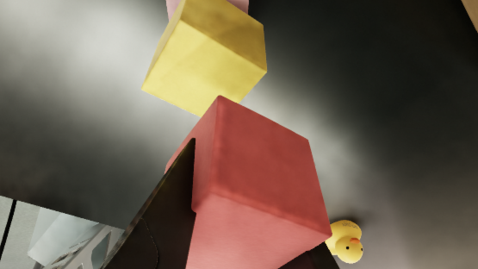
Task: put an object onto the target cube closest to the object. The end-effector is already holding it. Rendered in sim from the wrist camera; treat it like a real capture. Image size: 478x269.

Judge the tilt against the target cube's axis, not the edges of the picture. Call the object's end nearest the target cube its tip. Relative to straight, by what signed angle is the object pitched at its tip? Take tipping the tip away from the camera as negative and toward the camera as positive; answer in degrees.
-5°
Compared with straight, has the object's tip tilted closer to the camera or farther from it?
Farther from the camera.
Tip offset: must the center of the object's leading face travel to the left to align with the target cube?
yes
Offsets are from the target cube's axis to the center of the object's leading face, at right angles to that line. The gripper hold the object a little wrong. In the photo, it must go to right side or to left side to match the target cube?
Left side
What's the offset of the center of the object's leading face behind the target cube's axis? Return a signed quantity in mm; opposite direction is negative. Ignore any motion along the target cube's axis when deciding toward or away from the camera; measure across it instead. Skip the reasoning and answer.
10.7
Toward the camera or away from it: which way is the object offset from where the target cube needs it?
Away
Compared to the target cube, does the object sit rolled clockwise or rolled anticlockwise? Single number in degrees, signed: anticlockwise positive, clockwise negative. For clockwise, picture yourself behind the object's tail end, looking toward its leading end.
1
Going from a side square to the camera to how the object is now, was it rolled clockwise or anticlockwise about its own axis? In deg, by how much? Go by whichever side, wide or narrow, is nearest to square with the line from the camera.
32° clockwise
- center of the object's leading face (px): x=236, y=150
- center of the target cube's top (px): x=202, y=81
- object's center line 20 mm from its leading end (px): x=235, y=200
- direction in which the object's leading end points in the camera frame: [-0.03, -0.65, 0.76]
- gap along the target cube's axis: 22.9 mm
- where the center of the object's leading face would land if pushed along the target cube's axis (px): x=237, y=106
